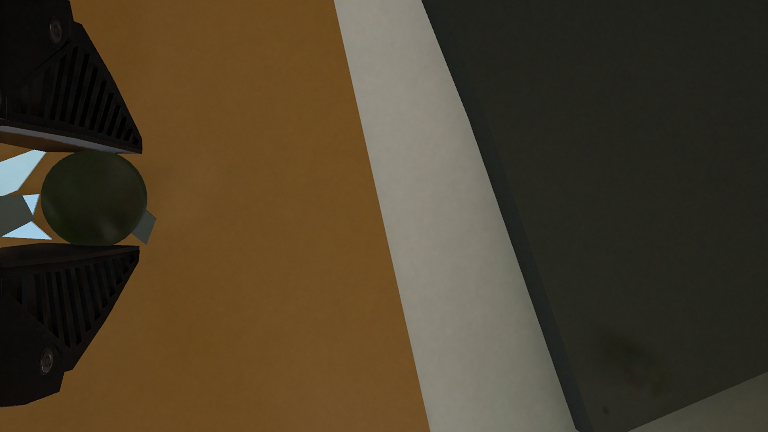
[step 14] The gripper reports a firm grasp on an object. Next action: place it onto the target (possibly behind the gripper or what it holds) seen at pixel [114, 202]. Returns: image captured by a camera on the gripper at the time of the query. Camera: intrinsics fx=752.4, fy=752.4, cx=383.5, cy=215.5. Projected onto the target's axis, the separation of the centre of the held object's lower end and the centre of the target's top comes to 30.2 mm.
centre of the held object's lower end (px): (97, 197)
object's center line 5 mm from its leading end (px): (93, 199)
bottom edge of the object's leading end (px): (99, 244)
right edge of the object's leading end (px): (147, 197)
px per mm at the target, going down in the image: 3.2
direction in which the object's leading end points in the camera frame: [-0.16, -0.13, 0.98]
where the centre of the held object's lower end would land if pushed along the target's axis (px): (111, 194)
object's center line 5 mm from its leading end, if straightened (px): (95, 197)
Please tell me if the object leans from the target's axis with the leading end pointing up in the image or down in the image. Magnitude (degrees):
up, 4 degrees
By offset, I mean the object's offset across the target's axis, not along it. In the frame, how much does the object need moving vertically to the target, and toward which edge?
2.4 mm, toward the bottom edge
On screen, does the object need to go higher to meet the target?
No
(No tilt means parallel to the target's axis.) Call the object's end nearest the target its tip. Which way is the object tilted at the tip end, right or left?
Right
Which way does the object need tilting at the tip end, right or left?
Left
